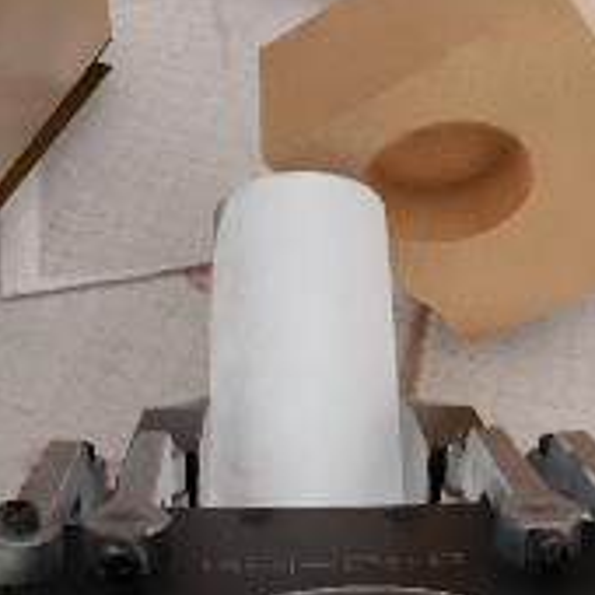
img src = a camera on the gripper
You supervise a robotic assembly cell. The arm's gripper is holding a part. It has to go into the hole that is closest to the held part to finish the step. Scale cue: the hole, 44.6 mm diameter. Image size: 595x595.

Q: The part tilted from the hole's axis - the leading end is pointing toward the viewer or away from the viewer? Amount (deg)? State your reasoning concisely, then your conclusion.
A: If it were straight, the part would be seen about 49° from end-on
It's seen about 61° from end-on
Its tail end leans 61 - 49 = 12° away from the viewer, so its leading end points toward the viewer
Answer: toward, 12°
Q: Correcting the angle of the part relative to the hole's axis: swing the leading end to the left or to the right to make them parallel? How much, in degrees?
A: left, 2°
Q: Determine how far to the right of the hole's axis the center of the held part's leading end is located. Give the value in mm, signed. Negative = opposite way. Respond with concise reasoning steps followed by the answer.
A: Leading end at [299, 217], hole at [447, 185]
Gap along the axis ≈ 7.6 mm
Pushed straight in, it lands at [298, 194]
Its miss has a component of 149.7 px to the left
Scale that way ≈ 4.0 px/mm
Offset = 149.7 / 4.0 = 37.4 mm
Answer: -37.4
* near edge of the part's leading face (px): [287, 172]
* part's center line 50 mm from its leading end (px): [304, 412]
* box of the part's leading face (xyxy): [213, 171, 384, 256]
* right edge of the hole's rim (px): [534, 174]
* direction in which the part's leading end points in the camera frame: [0.01, -0.84, 0.54]
